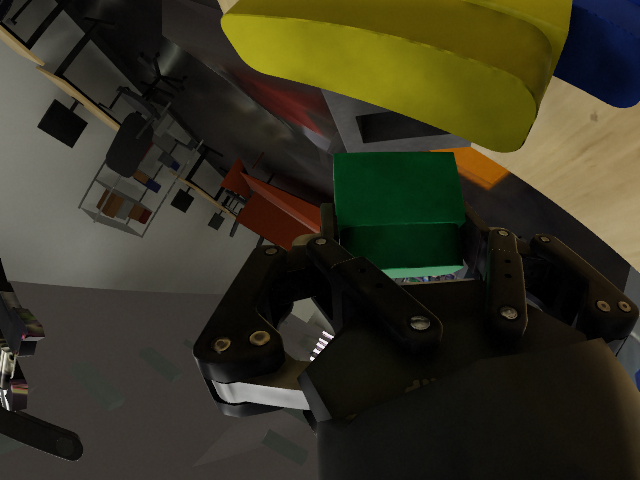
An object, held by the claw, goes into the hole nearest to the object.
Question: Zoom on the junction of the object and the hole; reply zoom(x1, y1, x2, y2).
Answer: zoom(210, 0, 530, 320)
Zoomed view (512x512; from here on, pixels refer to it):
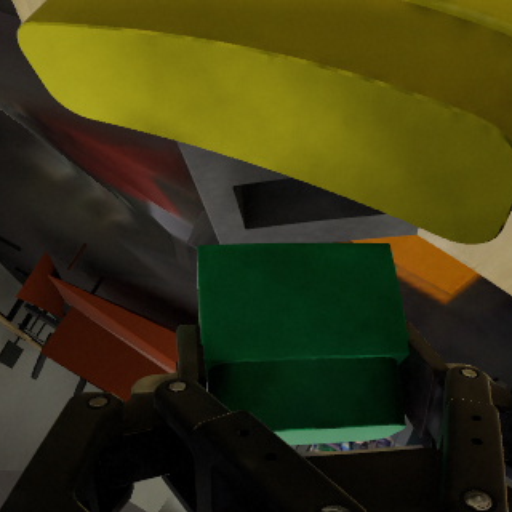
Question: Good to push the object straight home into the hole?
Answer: Not yet. Roll the object 13° counterclockwise, as seen from its rear end. Shift the object 1.44 cm right and 1.83 cm away from the camera. Then push it straight in.
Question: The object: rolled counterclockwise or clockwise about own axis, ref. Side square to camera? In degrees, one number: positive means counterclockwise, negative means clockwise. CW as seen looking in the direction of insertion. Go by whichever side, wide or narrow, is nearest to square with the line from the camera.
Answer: -12
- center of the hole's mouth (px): [319, 199]
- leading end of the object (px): [289, 265]
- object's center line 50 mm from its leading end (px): [305, 410]
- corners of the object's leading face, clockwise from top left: [196, 244], [390, 243], [365, 284], [197, 288]
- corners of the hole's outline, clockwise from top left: [232, 186], [402, 167], [394, 213], [245, 229]
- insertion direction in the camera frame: [-0.02, -0.97, 0.26]
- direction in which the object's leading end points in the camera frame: [-0.03, -0.96, 0.27]
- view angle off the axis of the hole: 56°
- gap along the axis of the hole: 3.73 cm
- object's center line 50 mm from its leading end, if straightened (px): [304, 411]
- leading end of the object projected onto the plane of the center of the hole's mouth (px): [277, 177]
